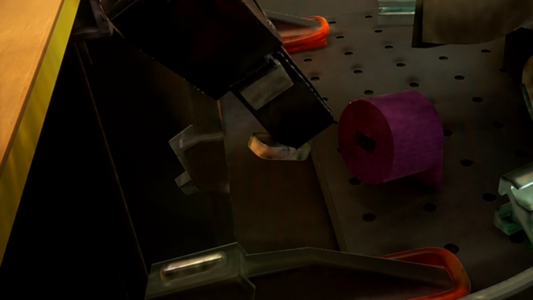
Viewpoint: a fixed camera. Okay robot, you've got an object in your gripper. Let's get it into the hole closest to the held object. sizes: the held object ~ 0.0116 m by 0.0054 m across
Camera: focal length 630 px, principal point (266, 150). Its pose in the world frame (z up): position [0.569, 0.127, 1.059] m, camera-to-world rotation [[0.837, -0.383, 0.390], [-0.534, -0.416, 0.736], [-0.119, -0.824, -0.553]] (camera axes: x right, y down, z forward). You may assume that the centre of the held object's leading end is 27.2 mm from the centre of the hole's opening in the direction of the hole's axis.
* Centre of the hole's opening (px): (364, 142)
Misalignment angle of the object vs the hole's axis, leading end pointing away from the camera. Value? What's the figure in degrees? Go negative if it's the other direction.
+13
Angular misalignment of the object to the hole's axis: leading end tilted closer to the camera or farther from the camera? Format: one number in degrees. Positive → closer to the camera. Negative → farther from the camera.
-13
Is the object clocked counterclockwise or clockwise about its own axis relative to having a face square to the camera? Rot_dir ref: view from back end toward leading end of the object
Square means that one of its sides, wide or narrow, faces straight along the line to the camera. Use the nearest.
Clockwise
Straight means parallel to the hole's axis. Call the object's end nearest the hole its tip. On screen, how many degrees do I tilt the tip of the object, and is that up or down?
11°, up
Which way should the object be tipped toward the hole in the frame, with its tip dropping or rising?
rising
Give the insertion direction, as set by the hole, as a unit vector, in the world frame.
[0.97, 0.00, -0.22]
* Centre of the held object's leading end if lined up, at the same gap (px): (311, 155)
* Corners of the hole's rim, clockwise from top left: (355, 129), (376, 141), (373, 156), (353, 142)
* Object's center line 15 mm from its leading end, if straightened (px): (271, 154)
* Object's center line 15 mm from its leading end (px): (275, 146)
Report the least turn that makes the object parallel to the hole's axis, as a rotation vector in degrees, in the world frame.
[-1, -16, -5]
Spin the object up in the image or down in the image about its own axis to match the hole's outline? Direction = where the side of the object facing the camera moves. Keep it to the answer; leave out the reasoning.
Up
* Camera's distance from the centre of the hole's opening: 26.1 cm
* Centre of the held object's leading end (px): (303, 147)
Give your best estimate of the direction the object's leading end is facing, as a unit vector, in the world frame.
[0.87, 0.09, -0.49]
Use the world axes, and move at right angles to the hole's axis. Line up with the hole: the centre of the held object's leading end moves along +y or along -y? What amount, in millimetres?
5.2 mm -y
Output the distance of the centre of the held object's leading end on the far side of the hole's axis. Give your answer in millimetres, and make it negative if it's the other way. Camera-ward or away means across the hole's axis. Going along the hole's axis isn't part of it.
+3.9
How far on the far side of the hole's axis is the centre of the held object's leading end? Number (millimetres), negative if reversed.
+3.9
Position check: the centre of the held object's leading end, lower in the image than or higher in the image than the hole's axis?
Higher
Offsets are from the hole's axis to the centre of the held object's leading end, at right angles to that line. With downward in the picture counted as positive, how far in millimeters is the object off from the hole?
-3.5 mm
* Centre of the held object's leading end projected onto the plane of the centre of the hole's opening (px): (356, 135)
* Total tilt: 17 degrees
